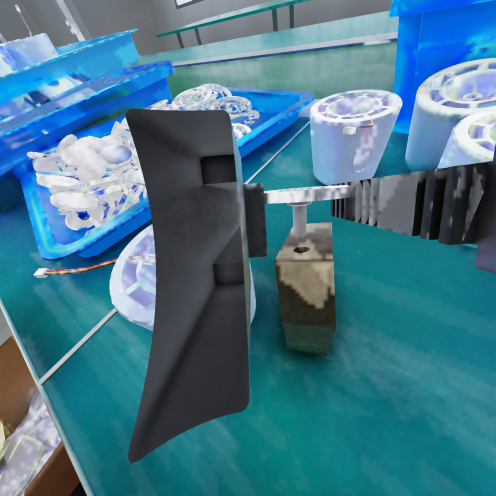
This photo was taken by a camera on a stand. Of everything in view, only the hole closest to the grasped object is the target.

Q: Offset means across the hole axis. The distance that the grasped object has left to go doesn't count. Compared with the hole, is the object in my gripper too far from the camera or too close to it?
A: It's too far from the camera.
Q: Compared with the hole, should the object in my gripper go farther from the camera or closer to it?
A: It should go closer to the camera.
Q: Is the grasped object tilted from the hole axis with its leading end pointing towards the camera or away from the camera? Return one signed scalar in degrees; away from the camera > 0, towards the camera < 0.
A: -6
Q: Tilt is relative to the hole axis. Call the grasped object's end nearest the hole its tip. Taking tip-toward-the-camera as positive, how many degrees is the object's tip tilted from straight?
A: 6 degrees
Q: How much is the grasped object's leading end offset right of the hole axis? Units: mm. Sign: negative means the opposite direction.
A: -0.1
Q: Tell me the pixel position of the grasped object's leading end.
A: [300, 236]
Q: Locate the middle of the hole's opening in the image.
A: [301, 249]
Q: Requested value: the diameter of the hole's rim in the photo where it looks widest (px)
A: 17
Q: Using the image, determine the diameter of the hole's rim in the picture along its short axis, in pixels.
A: 6
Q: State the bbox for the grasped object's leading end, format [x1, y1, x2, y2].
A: [293, 235, 306, 237]
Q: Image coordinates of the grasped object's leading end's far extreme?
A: [299, 235]
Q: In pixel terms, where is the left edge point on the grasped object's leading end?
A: [293, 236]
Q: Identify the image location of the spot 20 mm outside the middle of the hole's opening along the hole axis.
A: [296, 194]
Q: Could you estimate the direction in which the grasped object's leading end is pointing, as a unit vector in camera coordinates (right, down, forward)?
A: [0.07, 0.97, 0.24]
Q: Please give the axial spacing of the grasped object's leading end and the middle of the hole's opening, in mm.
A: 4.6
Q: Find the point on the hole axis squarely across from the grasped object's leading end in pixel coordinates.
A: [300, 237]
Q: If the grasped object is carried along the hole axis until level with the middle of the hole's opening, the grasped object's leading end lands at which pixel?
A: [301, 247]
